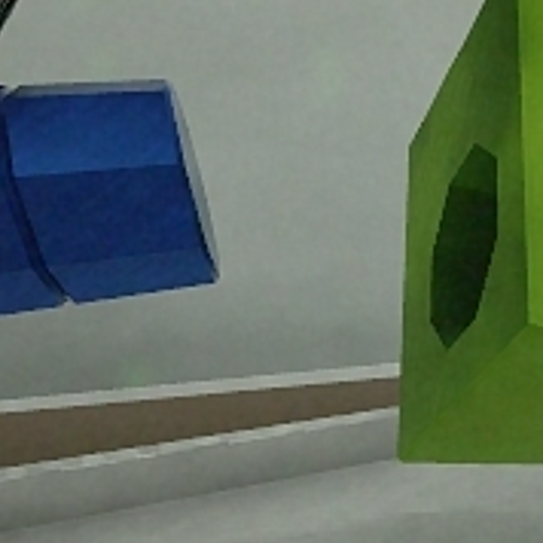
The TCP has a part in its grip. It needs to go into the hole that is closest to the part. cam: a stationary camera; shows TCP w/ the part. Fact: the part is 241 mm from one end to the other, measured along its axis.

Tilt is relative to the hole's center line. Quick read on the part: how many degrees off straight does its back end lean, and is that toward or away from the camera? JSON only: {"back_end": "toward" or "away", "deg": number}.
{"back_end": "away", "deg": 4}

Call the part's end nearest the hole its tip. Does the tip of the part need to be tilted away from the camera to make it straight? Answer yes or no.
yes

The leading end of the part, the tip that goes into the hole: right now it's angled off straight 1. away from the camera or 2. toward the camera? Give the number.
2

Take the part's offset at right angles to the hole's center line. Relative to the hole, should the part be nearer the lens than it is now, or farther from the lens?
Nearer

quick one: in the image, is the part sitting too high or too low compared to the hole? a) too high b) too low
a

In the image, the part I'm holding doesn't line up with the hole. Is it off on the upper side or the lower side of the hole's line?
upper

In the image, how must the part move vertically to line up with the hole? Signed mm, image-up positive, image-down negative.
-1.2 mm

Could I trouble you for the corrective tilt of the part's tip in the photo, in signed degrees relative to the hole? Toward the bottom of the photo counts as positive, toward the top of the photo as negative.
+20°
